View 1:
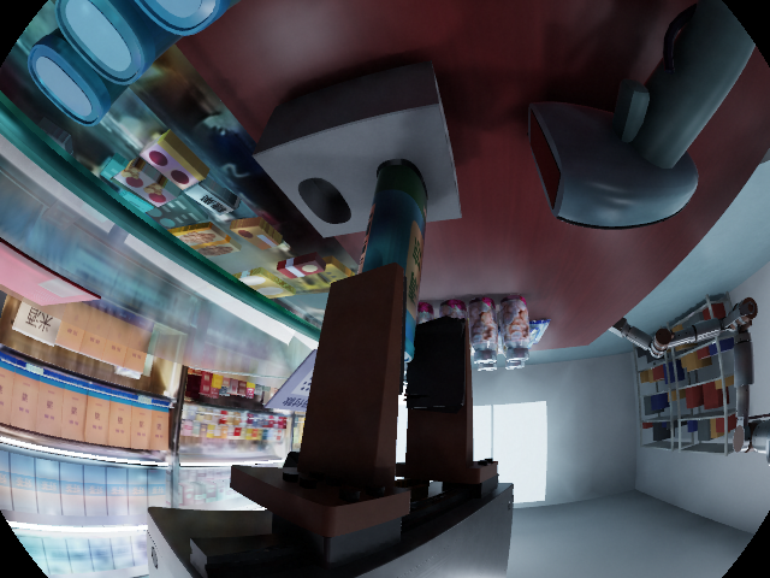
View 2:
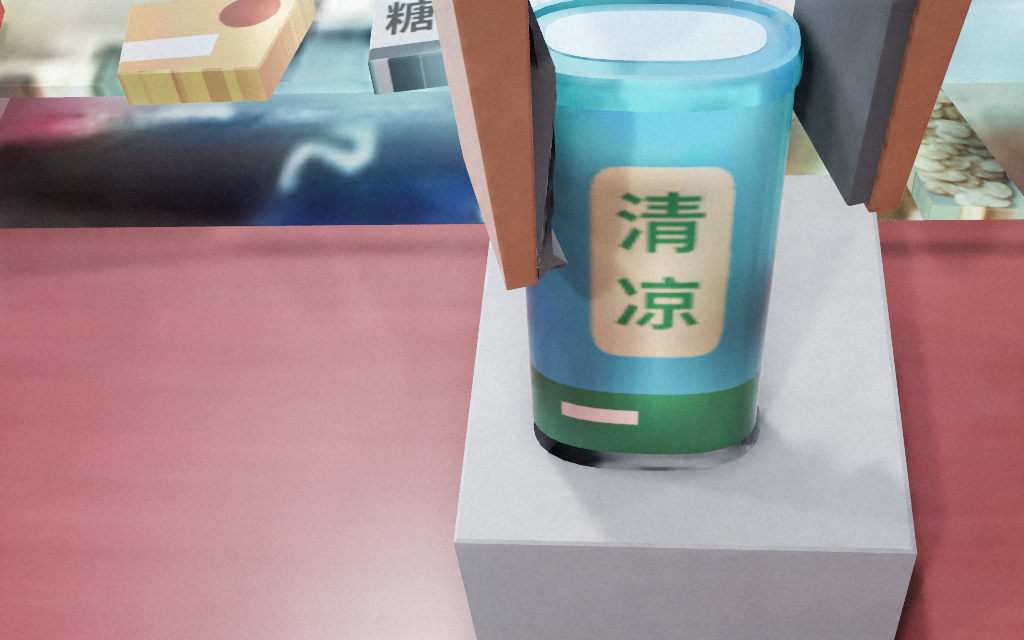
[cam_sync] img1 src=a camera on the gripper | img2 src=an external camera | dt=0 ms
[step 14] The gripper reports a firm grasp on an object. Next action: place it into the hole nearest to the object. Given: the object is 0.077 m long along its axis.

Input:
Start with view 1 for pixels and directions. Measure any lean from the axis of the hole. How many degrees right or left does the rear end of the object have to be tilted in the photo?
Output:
6° right.
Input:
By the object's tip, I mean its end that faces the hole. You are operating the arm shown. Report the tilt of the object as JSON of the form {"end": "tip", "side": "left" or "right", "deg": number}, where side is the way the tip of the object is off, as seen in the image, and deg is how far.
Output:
{"end": "tip", "side": "right", "deg": 6}
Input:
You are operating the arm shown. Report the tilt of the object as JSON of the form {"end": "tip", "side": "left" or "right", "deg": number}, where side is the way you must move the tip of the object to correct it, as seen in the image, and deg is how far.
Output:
{"end": "tip", "side": "left", "deg": 6}
